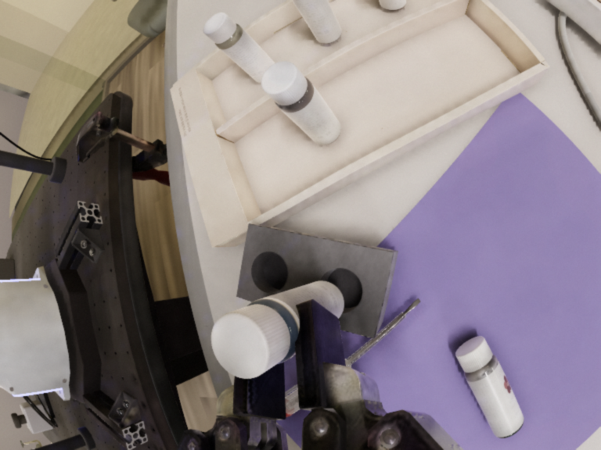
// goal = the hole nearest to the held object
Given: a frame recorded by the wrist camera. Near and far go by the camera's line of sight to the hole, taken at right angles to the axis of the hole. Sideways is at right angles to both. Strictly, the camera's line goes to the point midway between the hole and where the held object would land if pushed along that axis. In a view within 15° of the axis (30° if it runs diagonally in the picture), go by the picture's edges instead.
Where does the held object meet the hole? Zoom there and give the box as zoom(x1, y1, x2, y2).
zoom(200, 200, 390, 390)
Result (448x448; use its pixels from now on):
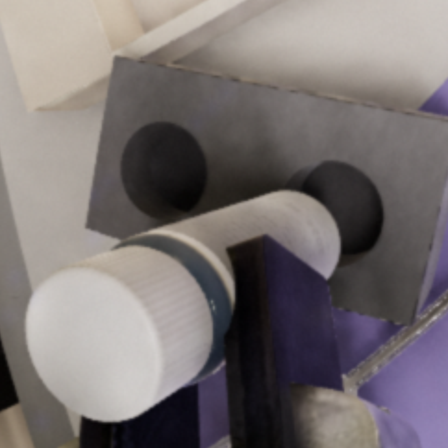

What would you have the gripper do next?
Shift the held object 0.0013 m toward the top of the picture and 0.0079 m toward the viewer. Then slide it straight in.
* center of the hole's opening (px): (329, 214)
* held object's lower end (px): (292, 241)
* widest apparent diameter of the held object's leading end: 102 px
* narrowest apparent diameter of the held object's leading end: 96 px
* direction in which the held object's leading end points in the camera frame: [0.39, 0.07, 0.92]
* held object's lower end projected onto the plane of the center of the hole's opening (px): (304, 234)
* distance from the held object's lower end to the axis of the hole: 0.0080 m
